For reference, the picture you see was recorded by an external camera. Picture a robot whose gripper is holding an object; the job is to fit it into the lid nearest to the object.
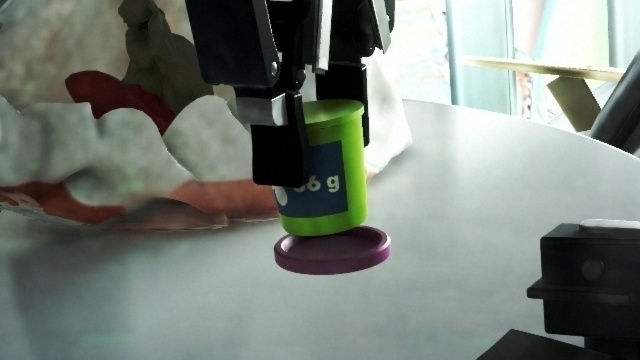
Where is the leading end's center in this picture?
(325, 222)
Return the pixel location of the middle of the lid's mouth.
(332, 241)
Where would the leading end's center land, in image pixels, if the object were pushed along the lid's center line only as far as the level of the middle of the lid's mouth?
(326, 240)
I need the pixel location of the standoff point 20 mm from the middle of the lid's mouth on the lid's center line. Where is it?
(328, 194)
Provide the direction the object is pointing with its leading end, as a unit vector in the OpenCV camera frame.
[0.14, 0.96, 0.23]
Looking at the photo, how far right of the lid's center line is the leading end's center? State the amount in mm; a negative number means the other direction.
-2.2
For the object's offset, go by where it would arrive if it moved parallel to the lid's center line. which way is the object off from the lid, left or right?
left
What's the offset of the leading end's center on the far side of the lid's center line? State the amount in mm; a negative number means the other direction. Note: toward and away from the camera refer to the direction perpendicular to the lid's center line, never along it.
1.9
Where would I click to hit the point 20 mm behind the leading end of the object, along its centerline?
(318, 175)
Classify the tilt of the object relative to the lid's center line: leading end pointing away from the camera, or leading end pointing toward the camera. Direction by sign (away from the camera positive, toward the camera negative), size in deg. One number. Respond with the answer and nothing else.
-1
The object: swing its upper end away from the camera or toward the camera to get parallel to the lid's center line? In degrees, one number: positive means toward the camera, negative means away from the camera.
1
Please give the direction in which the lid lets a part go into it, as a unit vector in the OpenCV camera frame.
[0.07, 0.97, 0.24]
